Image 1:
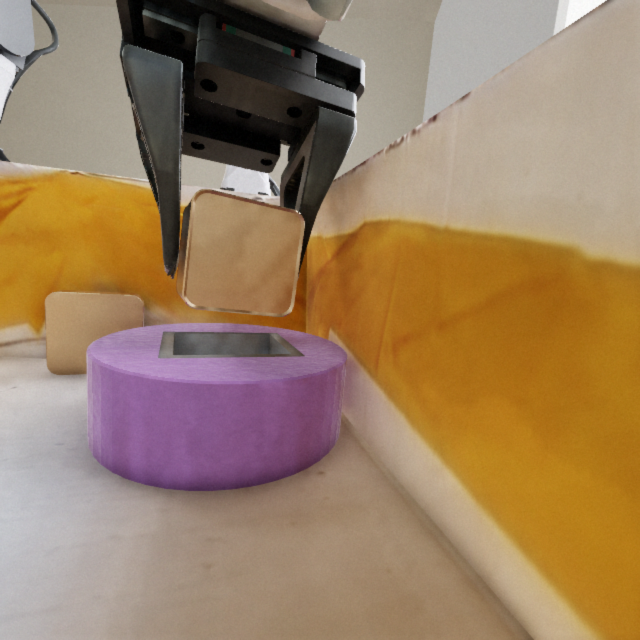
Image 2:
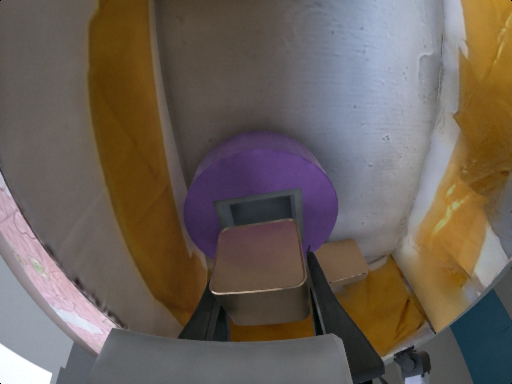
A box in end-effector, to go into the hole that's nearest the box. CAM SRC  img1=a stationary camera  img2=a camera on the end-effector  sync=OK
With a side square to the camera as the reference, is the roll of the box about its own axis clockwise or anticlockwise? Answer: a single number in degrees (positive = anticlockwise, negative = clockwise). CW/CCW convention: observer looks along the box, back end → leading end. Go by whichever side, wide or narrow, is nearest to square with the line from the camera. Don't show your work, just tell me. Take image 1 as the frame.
11.6
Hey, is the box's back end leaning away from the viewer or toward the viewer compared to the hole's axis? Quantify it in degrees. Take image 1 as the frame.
away, 1.3 deg
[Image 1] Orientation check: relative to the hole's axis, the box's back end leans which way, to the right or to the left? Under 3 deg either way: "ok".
right
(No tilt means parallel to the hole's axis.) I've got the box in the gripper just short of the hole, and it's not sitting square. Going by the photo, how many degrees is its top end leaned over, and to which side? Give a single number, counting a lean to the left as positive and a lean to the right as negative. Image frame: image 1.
-3.6°
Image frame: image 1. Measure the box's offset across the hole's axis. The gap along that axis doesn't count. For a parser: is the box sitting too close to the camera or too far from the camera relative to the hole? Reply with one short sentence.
It is too far from the camera.
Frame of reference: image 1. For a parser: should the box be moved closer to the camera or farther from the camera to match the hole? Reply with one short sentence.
It should be moved closer to the camera.
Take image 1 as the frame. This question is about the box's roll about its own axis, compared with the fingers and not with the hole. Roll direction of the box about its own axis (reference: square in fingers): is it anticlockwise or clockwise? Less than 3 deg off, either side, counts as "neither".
anticlockwise
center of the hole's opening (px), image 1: (229, 342)
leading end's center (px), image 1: (231, 308)
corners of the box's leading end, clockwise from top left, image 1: (179, 299), (263, 307), (288, 319), (185, 309)
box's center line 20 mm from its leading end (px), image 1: (236, 265)
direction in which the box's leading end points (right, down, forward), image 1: [-0.14, 0.98, 0.11]
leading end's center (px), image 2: (263, 244)
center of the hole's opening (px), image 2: (262, 224)
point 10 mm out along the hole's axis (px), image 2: (263, 234)
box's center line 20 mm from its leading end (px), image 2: (264, 269)
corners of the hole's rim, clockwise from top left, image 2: (220, 205), (295, 194), (297, 239), (234, 248)
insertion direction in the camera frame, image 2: [-0.04, -0.54, 0.84]
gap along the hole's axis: 15.3 mm
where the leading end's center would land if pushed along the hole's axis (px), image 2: (262, 228)
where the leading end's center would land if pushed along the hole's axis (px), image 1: (229, 341)
